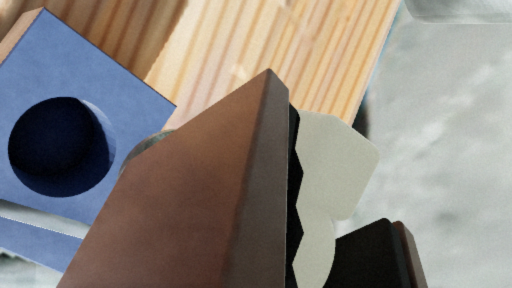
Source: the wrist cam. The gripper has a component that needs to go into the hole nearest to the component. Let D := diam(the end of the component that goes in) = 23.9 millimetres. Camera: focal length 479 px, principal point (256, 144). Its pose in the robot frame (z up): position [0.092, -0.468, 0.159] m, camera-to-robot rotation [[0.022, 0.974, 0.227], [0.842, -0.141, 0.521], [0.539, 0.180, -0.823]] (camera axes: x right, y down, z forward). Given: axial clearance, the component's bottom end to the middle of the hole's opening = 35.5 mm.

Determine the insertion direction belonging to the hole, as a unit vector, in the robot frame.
[0.00, 0.00, -1.00]

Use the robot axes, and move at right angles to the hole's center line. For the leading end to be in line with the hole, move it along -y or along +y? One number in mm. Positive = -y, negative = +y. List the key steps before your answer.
Move right ≈ -13.8 mm, along [0.03, 1.00, 0.00]
Move toward the bottom of the picture ≈ -3.0 mm, along [1.00, -0.03, 0.00]
y: -13.8 × 1.0 + -3.0 × -0.03 = -13.7 mm
Answer: 13.7

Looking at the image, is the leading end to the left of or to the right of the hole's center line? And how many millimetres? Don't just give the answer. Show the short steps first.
Leading end at (174, 186), hole at (65, 147)
Gap along the axis ≈ 35.5 mm
Pushed straight in, it lands at (121, 152)
Its miss has a component of 55.3 px right
Scale that way ≈ 4.02 px/mm
Offset = 55.3 / 4.02 = 13.8 mm
Answer: right, 13.8 mm

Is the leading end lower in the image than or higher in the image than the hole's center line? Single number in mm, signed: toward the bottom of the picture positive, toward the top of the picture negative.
3.0

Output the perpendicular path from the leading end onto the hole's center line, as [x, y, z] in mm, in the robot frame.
[-3.4, -13.7, 0.0]

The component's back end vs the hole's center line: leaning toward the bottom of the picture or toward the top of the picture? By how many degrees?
up, 1 degree

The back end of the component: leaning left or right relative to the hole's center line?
left

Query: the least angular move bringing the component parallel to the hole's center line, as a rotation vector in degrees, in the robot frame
[-3, 2, 0]

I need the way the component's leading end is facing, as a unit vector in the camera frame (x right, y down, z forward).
[-0.50, -0.16, 0.85]

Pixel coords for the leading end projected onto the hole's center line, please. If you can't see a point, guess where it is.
(105, 183)
